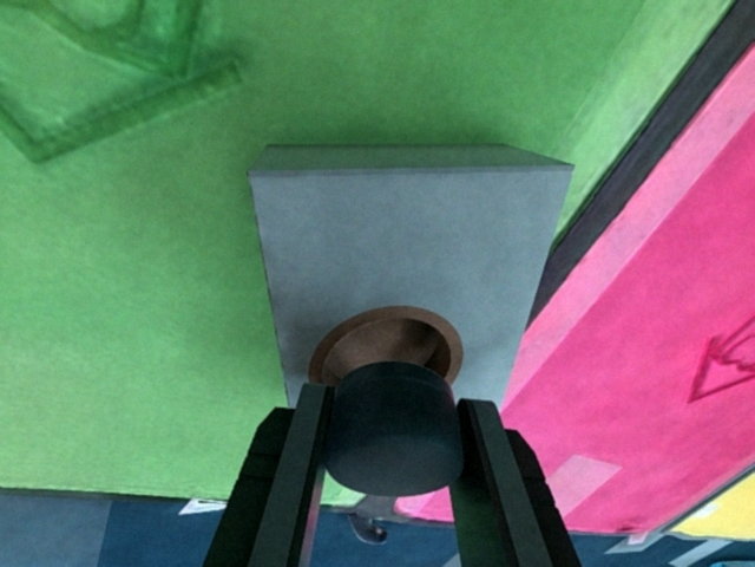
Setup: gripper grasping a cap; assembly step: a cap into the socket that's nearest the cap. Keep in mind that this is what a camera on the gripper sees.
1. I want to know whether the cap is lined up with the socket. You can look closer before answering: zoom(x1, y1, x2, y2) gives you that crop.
zoom(240, 290, 500, 550)
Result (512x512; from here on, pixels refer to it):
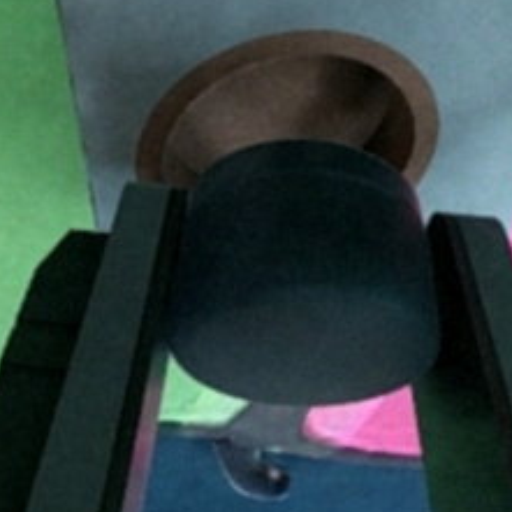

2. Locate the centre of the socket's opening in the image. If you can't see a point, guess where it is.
[292, 157]

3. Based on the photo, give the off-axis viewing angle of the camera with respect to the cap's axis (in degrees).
57.3

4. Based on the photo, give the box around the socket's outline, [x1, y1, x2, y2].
[163, 53, 414, 243]

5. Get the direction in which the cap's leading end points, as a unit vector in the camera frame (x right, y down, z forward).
[0.02, -0.62, 0.78]

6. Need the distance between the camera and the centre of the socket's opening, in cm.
9.3 cm

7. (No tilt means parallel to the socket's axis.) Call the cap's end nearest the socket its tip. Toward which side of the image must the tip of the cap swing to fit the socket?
Left

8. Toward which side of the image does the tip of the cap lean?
Right

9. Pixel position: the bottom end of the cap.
[301, 209]

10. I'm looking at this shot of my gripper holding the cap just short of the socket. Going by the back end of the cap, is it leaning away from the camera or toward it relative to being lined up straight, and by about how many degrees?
Away from the camera, 5.5°

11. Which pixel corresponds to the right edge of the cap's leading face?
[419, 199]

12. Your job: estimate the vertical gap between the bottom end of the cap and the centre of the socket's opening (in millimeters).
8.6

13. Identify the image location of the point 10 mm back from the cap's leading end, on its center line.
[303, 287]

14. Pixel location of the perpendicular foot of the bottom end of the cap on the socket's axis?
[305, 206]
